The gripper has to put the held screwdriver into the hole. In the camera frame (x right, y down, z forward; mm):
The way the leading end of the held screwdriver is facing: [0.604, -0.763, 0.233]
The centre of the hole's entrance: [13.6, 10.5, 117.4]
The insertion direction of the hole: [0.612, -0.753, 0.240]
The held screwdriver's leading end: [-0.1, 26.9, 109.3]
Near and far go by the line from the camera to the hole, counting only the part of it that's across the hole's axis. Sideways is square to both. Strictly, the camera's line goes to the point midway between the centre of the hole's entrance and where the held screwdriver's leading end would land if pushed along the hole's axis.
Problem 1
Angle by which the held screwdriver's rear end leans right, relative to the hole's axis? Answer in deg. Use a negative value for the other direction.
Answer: 0.7
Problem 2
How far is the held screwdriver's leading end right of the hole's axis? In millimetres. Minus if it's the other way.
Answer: 0.1
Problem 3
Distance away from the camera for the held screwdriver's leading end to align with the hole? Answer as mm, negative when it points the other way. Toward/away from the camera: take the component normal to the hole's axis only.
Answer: 2.8
